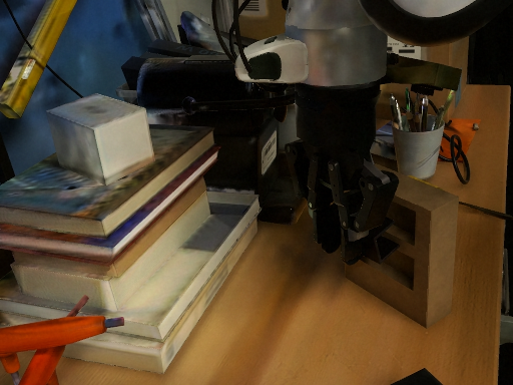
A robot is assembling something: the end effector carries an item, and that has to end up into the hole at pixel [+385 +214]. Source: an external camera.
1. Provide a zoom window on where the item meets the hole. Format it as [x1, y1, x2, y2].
[320, 130, 470, 280]
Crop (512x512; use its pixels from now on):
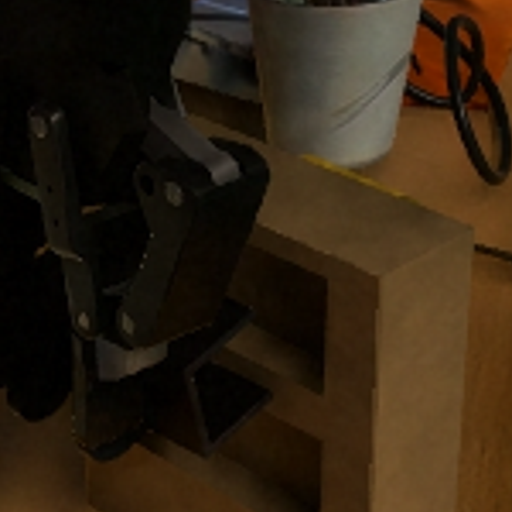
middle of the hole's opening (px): (223, 289)
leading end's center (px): (170, 309)
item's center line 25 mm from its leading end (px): (114, 356)
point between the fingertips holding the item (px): (60, 407)
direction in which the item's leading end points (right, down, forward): [0.75, -0.56, 0.36]
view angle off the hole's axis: 51 deg
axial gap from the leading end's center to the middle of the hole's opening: 6 mm
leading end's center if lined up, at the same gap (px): (209, 296)
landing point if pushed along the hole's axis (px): (183, 302)
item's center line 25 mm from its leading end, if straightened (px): (111, 339)
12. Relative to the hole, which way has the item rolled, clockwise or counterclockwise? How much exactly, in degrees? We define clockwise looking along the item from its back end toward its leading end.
0 deg
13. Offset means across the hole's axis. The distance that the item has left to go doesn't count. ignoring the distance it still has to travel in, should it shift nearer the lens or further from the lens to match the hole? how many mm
nearer the lens, 20 mm
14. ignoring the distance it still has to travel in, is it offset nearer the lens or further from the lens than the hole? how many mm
further from the lens, 20 mm
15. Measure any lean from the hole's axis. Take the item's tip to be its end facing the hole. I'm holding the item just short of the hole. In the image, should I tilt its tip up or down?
Down
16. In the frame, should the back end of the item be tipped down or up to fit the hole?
up
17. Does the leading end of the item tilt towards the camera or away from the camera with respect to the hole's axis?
towards
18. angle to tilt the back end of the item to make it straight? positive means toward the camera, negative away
+9°
